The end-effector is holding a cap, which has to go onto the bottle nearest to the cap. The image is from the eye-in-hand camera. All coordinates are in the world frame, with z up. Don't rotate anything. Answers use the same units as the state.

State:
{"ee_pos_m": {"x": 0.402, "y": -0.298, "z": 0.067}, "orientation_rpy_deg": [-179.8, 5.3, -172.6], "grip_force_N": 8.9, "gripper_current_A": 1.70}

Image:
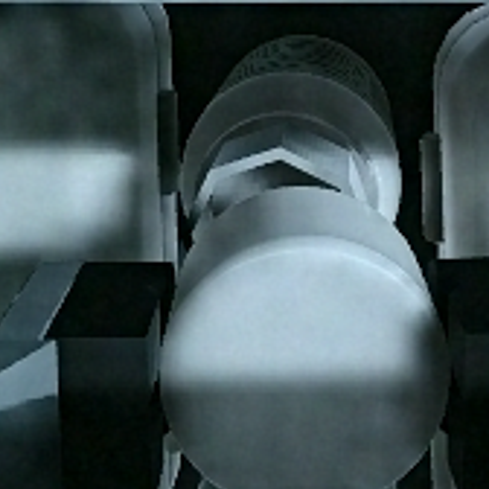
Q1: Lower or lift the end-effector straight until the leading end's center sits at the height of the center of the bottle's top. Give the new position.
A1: {"x": 0.402, "y": -0.298, "z": 0.062}
